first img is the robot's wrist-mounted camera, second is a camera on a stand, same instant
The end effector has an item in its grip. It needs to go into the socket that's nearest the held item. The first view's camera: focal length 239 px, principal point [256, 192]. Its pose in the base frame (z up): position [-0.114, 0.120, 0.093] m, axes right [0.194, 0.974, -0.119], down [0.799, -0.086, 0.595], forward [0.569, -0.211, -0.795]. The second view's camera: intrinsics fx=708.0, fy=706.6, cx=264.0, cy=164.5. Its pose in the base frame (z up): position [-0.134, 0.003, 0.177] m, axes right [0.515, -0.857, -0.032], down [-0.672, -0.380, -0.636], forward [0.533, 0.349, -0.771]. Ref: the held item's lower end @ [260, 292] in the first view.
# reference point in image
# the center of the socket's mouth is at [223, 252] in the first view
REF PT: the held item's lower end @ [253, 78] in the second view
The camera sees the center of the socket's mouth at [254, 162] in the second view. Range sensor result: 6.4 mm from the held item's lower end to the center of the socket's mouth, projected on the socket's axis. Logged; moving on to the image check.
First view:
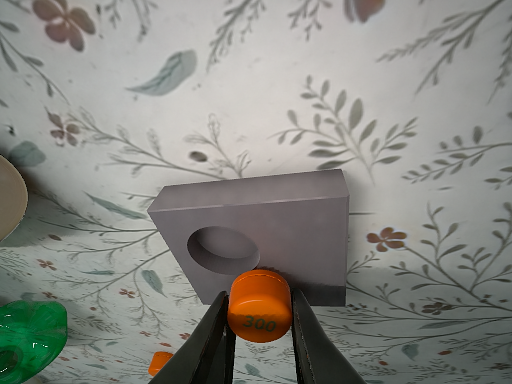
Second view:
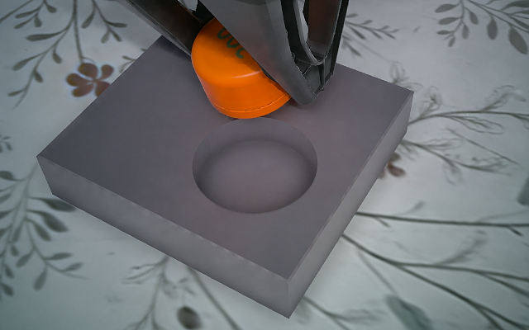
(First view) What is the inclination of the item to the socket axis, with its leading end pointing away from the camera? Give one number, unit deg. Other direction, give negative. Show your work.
Leading end at [260, 292]
10 mm back along its center line: [259, 308]
If it were straight, that would be at [258, 311]
The difference has a component of 2.6 px toward the camera
At about 1.06 px/mm, that's 2.6 / 1.06 = 2.5 mm
Its tail end leans asin(2.5 / 10) = 14° that way, so its leading end points away from the camera
Answer: +14

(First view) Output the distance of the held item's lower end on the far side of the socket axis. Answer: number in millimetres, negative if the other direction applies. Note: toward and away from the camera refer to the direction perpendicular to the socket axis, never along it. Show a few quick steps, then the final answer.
The first view: leading end at [260, 292], socket at [223, 252]
The second view: leading end at [253, 78], socket at [254, 162]
Let g be the gap along the axis, d the offset away from the first view's camera, and s the offset to the right in the first view
s ≈ 22.0 mm
In the first view it looks 14.2 mm out along the axis: 0.8 g + 0.6 d - 0.07 s = 14.2
In the second view it looks 1.4 mm across the axis (right is positive): 0.81 d - 0.59 s = 1.4
Solving: g = 6.4 mm, d = 17.8 mm
Answer: +17.8

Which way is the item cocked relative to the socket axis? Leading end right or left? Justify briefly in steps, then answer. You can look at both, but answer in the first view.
Leading end at [260, 292]
10 mm back along its center line: [259, 308]
If it were straight, that would be at [258, 311]
The difference has a component of 1.0 px right
At about 2.1 px/mm, that's 1.0 / 2.1 = 0.5 mm
Its tail end leans asin(0.5 / 10) = 3° that way, so its leading end points left
Answer: left
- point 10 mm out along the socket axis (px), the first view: [218, 270]
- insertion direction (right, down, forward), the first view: [0.12, -0.60, 0.79]
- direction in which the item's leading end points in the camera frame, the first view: [0.03, -0.39, 0.92]
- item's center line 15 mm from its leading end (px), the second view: [240, 47]
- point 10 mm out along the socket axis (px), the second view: [253, 139]
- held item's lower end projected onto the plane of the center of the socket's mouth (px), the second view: [254, 93]
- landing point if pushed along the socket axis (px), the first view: [261, 281]
